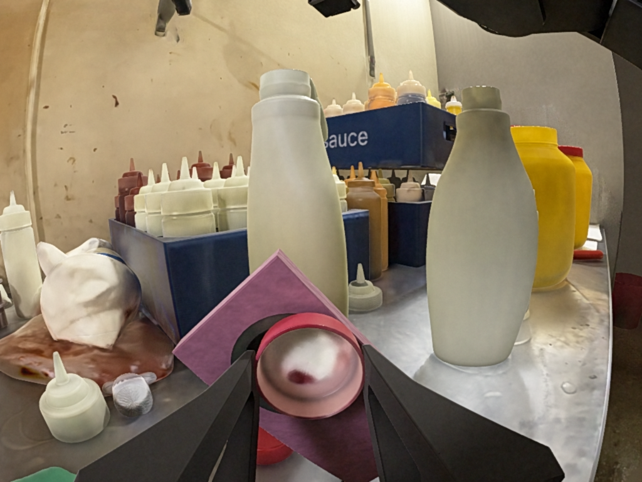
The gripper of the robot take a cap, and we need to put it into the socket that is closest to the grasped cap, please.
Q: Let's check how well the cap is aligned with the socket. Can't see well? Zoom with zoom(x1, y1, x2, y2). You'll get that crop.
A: zoom(180, 212, 450, 482)
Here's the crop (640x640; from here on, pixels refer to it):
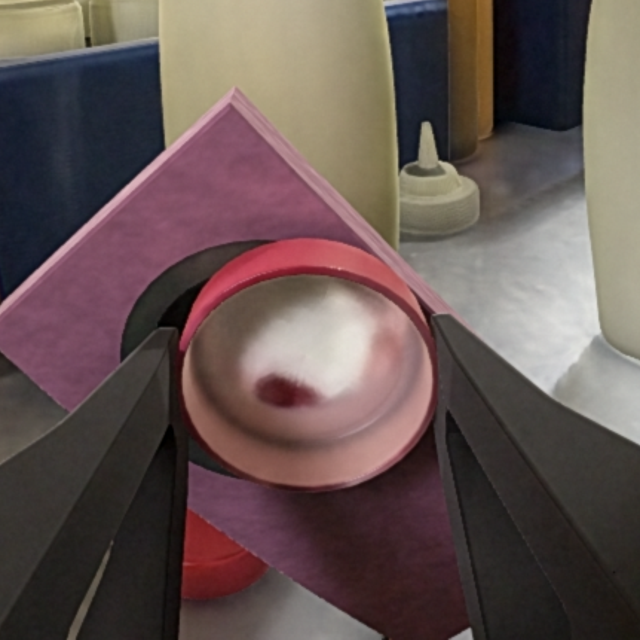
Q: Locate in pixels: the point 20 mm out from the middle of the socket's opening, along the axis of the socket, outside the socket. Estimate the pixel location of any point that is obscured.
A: (261, 447)
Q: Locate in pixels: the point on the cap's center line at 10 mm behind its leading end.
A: (307, 375)
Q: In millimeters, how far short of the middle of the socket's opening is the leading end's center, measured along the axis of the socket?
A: 3 mm
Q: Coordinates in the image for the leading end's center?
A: (306, 344)
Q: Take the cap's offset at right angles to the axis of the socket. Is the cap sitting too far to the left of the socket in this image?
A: No
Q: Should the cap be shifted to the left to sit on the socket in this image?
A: Yes
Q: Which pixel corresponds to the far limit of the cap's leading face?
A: (302, 440)
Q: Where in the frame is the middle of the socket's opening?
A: (265, 373)
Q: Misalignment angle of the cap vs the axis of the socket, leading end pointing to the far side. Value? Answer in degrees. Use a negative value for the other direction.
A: 4
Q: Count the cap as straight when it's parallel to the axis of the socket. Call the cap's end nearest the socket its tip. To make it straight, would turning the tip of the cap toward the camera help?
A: Yes
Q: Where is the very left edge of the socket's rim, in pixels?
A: (147, 366)
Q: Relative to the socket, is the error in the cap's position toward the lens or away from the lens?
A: Toward the lens
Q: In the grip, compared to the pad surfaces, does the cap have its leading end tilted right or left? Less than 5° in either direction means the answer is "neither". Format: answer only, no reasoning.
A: neither
